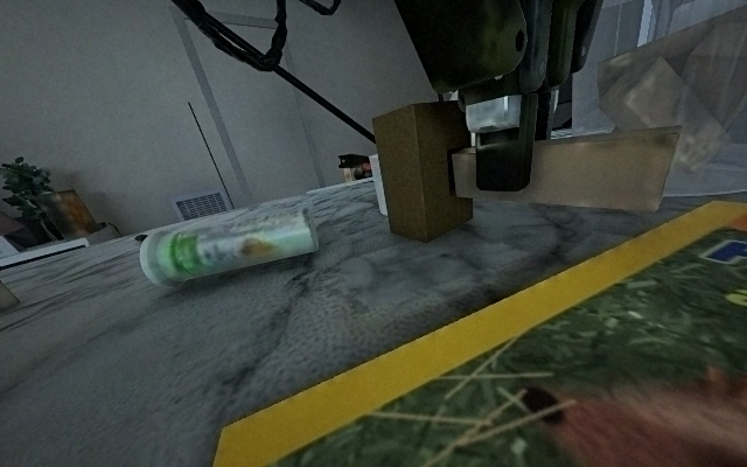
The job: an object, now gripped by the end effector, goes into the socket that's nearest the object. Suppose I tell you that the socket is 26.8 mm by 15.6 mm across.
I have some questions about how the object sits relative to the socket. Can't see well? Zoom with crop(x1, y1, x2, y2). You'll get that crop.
crop(340, 0, 690, 350)
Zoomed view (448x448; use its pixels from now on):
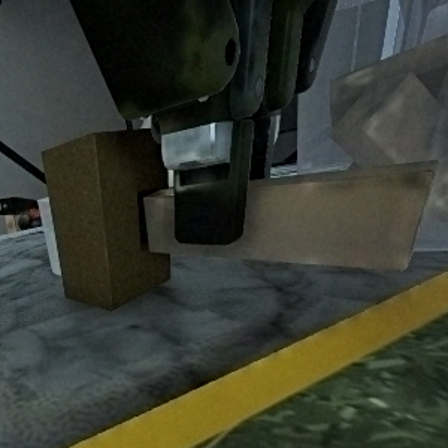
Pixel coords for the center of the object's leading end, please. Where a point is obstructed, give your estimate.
x=154, y=221
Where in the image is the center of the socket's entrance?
x=149, y=219
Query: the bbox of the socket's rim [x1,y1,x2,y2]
[137, 186, 160, 252]
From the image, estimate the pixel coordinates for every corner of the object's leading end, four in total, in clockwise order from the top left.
x=142, y=197, x=160, y=188, x=165, y=242, x=148, y=253
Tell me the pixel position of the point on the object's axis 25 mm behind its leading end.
x=212, y=220
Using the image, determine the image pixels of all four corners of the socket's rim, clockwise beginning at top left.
x=137, y=191, x=158, y=186, x=160, y=244, x=140, y=252
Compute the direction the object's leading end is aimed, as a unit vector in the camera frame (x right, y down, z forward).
[-0.60, -0.19, 0.77]
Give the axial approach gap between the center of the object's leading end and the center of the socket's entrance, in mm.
1.5 mm
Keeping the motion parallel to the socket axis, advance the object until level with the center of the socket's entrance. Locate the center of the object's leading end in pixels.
x=151, y=221
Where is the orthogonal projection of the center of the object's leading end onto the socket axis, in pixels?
x=152, y=219
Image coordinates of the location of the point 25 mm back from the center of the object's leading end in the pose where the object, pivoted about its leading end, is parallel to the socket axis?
x=211, y=219
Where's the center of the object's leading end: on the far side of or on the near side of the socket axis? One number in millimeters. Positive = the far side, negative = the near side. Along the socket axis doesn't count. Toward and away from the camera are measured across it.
1.5
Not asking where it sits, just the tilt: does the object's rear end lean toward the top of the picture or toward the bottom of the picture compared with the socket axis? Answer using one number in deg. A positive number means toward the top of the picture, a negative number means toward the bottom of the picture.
0
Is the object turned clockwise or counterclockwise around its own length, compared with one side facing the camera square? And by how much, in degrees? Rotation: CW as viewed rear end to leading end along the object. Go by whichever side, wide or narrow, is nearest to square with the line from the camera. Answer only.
counterclockwise, 18°
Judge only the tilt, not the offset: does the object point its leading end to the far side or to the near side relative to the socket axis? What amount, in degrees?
near side, 1°
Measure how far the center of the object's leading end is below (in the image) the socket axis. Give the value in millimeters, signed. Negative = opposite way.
0.8
